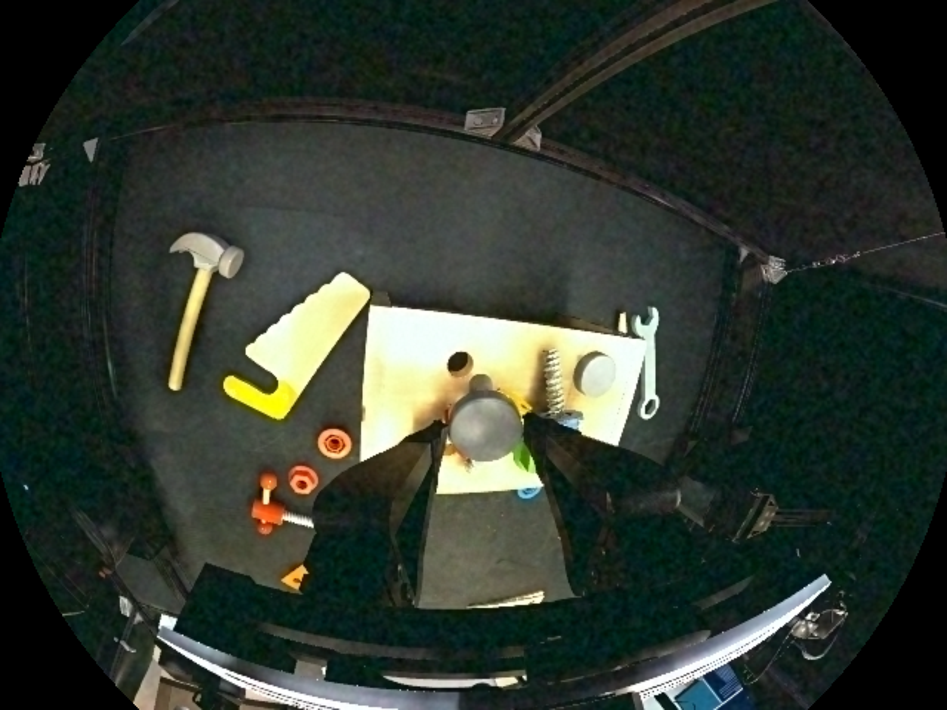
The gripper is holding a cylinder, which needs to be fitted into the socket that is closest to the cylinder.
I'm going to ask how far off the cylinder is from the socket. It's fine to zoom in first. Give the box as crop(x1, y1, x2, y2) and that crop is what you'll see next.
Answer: crop(400, 310, 550, 460)
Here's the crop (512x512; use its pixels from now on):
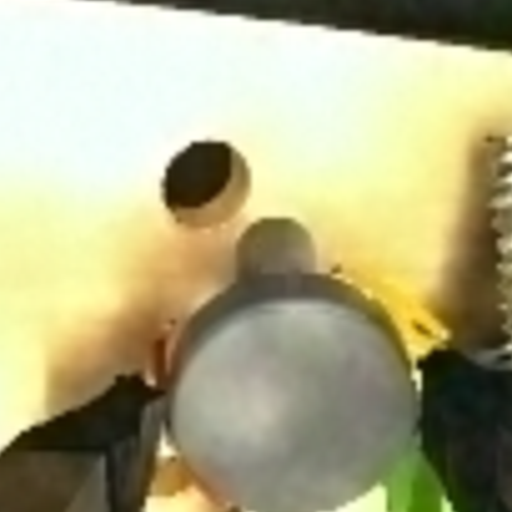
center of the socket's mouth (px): (207, 184)
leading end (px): (276, 254)
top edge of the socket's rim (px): (206, 139)
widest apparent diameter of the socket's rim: 93 px
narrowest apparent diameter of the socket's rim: 85 px
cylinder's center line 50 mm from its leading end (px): (291, 400)
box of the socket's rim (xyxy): [162, 139, 251, 228]
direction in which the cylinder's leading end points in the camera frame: [-0.02, -0.30, 0.96]
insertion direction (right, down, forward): [-0.29, -0.26, 0.92]
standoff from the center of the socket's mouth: 11.3 mm
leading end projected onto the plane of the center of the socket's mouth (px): (256, 232)
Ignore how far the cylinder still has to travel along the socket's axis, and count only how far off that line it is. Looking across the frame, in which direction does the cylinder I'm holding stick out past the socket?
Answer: To the right.
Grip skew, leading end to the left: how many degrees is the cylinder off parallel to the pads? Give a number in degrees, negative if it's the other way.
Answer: 0.4
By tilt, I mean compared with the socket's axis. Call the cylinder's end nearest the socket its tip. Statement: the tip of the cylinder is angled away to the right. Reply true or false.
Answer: true
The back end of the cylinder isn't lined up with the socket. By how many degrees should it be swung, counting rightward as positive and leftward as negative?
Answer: +15.9°
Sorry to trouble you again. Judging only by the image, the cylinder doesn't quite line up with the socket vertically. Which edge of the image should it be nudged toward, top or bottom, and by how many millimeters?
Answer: Top, 9.8 mm
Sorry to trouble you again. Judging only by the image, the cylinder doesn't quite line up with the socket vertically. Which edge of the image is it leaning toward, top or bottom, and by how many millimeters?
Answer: Bottom, 9.8 mm
